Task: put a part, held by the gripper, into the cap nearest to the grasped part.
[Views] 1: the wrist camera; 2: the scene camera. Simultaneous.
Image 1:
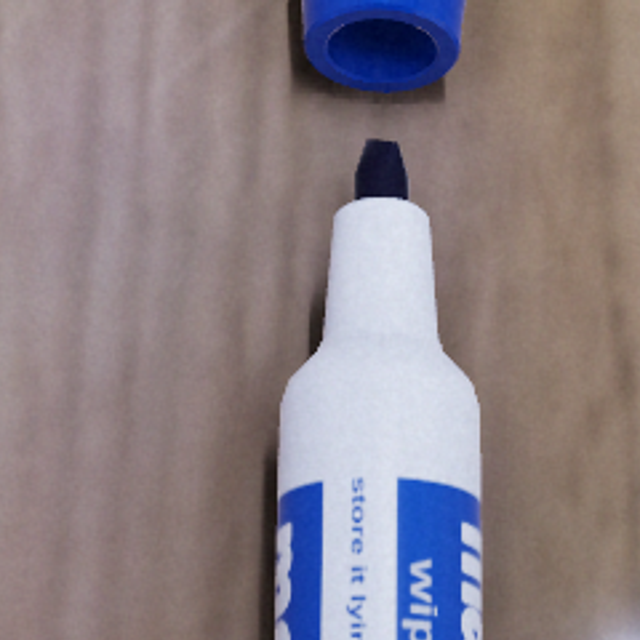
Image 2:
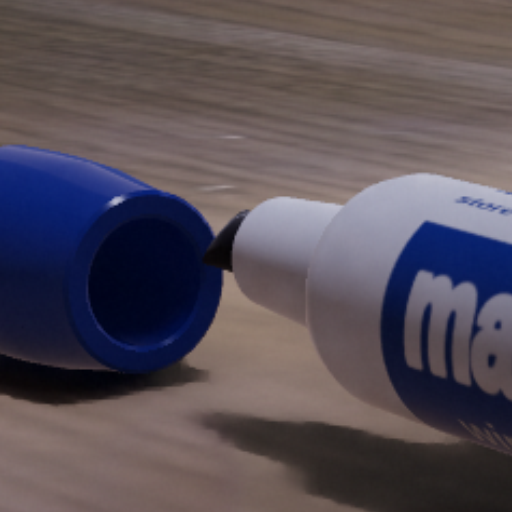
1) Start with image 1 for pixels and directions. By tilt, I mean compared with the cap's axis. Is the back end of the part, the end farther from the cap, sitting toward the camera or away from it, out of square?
Away from it

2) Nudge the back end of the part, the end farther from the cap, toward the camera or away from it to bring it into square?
Toward the camera

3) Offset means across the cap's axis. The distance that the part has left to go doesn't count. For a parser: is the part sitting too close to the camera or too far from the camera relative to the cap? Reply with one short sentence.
It is too close to the camera.

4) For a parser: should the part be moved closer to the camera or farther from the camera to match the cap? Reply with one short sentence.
It should be moved farther from the camera.

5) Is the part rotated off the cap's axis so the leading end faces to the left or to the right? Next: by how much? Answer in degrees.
Left, 1.2 deg

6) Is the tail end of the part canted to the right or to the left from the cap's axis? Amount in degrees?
Right, 1.2 deg

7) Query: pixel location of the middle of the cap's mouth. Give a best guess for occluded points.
[381, 52]

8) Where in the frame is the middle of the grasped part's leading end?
[376, 133]

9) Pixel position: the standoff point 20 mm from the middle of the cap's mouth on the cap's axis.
[375, 239]

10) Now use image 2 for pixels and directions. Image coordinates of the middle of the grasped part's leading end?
[211, 244]

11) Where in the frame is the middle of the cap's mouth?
[146, 282]

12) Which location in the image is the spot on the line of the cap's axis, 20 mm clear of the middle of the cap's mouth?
[273, 314]

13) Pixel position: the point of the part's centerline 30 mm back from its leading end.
[427, 309]

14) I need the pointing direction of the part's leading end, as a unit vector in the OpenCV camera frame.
[-0.56, -0.18, 0.81]

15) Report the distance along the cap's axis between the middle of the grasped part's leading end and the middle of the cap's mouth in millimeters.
11.4 mm

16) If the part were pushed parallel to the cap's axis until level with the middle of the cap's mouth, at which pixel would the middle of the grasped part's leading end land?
[140, 227]

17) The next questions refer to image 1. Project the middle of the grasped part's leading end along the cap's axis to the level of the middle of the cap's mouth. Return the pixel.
[380, 25]
